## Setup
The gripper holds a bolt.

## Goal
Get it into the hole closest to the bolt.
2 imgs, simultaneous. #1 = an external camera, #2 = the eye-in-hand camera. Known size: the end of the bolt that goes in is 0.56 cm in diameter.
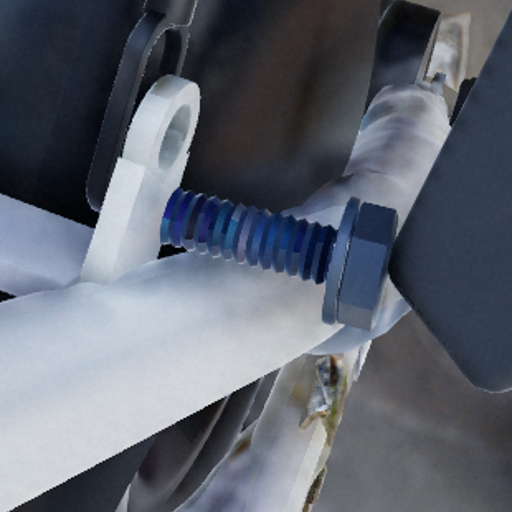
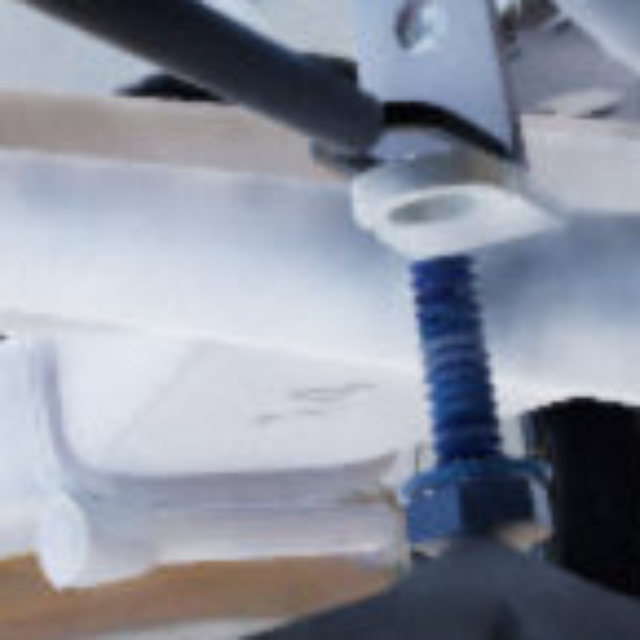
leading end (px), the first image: [171, 215]
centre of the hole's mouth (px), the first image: [175, 137]
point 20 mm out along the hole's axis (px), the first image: [359, 197]
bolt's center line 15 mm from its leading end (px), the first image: [316, 252]
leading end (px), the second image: [441, 267]
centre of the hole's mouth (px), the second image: [432, 209]
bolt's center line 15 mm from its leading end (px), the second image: [468, 451]
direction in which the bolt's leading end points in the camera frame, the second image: [-0.14, -0.85, 0.51]
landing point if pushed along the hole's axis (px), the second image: [436, 235]
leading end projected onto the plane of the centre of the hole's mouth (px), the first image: [146, 207]
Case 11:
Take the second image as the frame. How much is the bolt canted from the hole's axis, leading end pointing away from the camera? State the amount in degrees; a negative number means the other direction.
+4
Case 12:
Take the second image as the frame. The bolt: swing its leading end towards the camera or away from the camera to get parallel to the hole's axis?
towards
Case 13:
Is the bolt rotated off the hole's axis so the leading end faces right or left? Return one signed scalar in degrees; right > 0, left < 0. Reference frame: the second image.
0
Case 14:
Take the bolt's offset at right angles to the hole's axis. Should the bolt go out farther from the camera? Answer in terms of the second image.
No
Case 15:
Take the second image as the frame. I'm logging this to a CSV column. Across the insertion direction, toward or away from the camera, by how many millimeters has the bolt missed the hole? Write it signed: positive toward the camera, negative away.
-7.4
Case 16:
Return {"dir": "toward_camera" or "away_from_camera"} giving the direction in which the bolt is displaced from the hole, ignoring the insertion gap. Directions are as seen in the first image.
{"dir": "toward_camera"}
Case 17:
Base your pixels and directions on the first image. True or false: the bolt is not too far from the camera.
True
